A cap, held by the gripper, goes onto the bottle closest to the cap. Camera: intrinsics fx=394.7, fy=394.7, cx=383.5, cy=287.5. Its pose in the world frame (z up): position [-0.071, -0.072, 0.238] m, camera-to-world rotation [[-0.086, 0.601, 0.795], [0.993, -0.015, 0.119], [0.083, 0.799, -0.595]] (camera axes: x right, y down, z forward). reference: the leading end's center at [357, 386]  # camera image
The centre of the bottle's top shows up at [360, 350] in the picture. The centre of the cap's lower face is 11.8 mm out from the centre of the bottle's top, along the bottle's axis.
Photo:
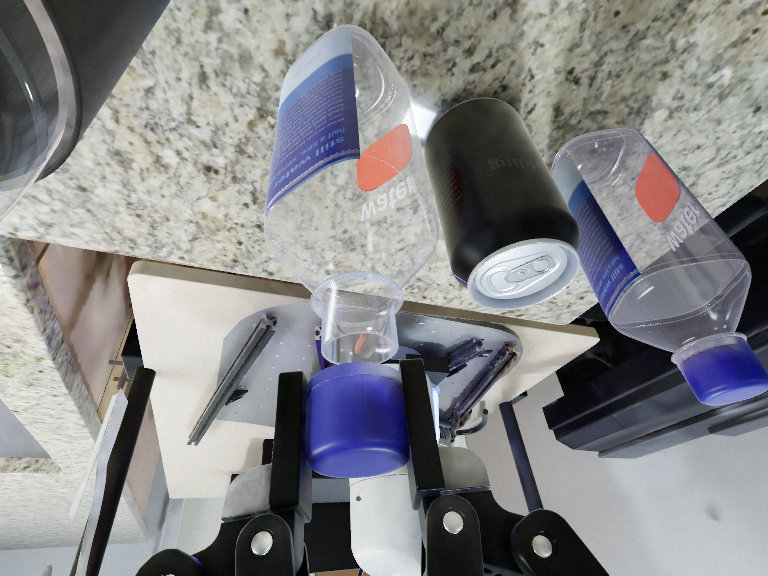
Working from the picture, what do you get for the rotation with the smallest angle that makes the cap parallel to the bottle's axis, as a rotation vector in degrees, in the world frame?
[-1, 4, 0]
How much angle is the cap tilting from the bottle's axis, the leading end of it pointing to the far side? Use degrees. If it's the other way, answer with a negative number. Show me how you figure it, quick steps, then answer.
Leading end at [357, 386]
20 mm back along its center line: [359, 452]
If it were straight, that would be at [360, 453]
The difference has a component of 1.2 px to the near side
At about 0.95 px/mm, that's 1.2 / 0.95 = 1.3 mm
Its tail end leans asin(1.3 / 20) = 4° that way, so its leading end points to the far side
Answer: +4
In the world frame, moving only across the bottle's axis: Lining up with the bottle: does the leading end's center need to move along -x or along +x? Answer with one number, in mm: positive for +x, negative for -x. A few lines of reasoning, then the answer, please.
Move right ≈ 1.5 mm, along [-0.06, 1.00, 0.00]
Move to the far side ≈ -1.4 mm, along [1.00, 0.06, 0.00]
x: 1.5 × -0.06 + -1.4 × 1.0 = -1.5 mm
Answer: -1.5
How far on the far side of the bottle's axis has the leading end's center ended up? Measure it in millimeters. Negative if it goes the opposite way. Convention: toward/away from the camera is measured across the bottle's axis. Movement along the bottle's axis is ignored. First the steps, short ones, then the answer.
Leading end at [357, 386], bottle at [360, 350]
Gap along the axis ≈ 11.8 mm
Pushed straight on, it lands at [355, 352]
Its miss has a component of 1.9 px to the far side
Scale that way ≈ 1.44 px/mm
Offset = 1.9 / 1.44 = 1.3 mm
Answer: +1.3
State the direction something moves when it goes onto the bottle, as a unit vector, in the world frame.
[0.00, 0.00, -1.00]
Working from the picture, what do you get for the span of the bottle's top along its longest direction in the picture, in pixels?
77
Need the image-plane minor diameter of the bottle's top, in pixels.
37
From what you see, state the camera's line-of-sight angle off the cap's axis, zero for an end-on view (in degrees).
63
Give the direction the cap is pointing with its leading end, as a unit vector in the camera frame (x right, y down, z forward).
[-0.07, -0.76, 0.65]
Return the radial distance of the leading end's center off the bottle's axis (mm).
2.0
